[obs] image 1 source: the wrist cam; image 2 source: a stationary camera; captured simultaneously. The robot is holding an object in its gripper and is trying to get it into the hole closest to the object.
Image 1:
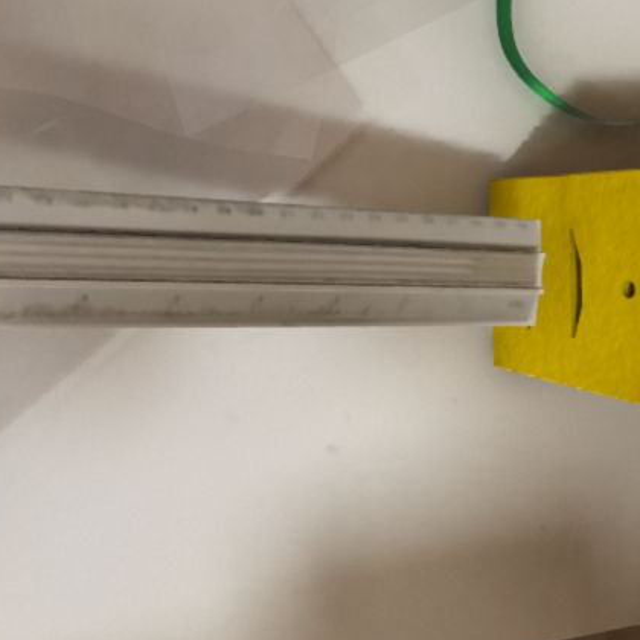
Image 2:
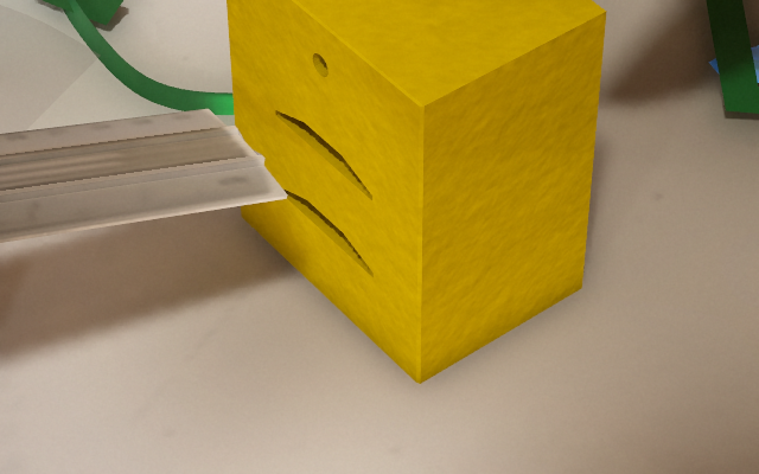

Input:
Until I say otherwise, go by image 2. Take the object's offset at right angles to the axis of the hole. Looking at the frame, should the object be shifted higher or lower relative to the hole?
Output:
Lower
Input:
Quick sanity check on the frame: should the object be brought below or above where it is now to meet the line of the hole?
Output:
Below
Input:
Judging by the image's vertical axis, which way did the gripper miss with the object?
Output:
Up
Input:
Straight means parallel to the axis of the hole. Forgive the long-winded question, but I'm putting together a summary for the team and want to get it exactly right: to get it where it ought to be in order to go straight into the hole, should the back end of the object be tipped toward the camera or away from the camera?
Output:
Away
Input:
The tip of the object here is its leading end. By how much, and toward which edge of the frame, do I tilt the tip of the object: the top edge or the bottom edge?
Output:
16° toward the top edge
